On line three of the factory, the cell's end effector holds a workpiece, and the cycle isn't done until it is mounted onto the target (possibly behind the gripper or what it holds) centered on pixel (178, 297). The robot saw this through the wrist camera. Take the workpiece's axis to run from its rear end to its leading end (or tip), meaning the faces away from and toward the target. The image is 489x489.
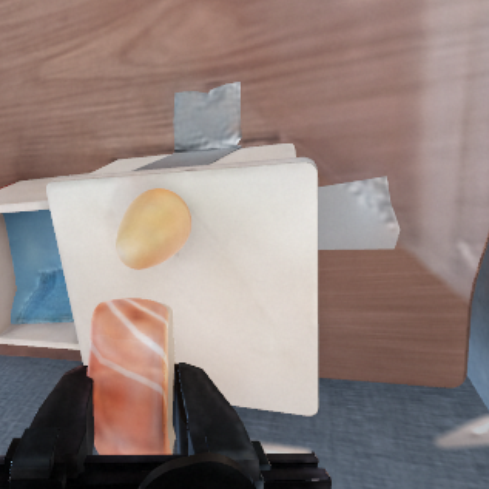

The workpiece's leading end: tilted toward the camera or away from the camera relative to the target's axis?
Away

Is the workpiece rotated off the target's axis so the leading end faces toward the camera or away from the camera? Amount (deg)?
Away, 19 degrees

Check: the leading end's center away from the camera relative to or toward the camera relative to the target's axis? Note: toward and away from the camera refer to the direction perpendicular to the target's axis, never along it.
Toward
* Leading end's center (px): (140, 363)
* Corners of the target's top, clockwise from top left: (42, 181), (318, 159), (320, 419), (87, 386)
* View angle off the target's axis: 33 degrees
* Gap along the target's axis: 69.0 mm
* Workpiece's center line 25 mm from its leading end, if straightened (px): (117, 409)
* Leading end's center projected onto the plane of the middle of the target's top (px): (179, 284)
